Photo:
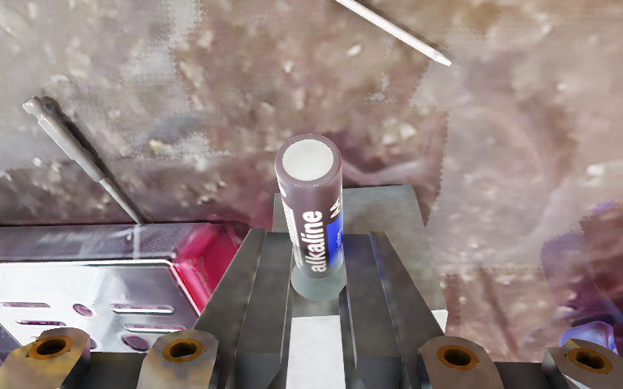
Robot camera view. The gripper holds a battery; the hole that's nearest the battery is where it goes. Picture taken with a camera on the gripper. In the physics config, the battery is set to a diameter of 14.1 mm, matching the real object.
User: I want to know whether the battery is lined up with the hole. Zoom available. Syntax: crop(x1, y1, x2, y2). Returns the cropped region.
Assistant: crop(160, 30, 480, 350)
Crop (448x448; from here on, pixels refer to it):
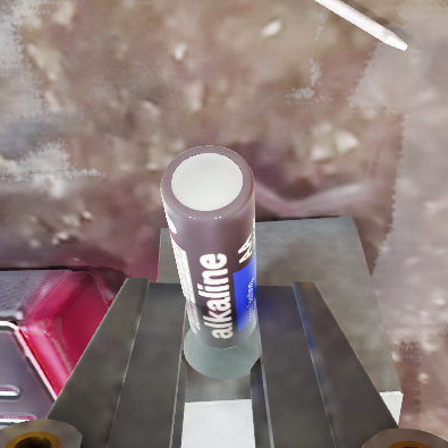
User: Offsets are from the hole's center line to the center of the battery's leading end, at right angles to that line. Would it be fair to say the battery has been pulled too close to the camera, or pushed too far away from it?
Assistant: pulled
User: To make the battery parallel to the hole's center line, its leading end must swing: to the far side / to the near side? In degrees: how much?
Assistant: 18° to the near side
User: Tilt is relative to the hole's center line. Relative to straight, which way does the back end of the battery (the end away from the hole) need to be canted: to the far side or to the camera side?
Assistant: Far side
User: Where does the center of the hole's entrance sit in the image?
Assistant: (227, 343)
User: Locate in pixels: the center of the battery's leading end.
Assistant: (223, 321)
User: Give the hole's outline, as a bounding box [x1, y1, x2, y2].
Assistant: [183, 311, 271, 379]
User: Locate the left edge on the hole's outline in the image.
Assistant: (183, 347)
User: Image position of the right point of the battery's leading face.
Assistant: (255, 318)
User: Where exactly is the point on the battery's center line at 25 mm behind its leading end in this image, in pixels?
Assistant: (216, 263)
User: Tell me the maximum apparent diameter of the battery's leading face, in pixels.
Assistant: 64
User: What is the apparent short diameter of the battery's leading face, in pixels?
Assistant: 58
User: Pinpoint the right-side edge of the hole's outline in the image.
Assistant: (271, 339)
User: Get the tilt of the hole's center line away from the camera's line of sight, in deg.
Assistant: 41
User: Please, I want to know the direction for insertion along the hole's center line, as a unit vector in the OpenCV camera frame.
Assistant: [0.07, 0.77, 0.63]
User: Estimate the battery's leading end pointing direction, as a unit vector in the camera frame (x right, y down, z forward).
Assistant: [0.06, 0.53, 0.84]
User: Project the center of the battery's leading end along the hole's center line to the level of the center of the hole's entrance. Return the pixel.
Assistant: (226, 349)
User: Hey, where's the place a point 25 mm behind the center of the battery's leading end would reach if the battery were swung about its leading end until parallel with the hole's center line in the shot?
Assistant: (215, 229)
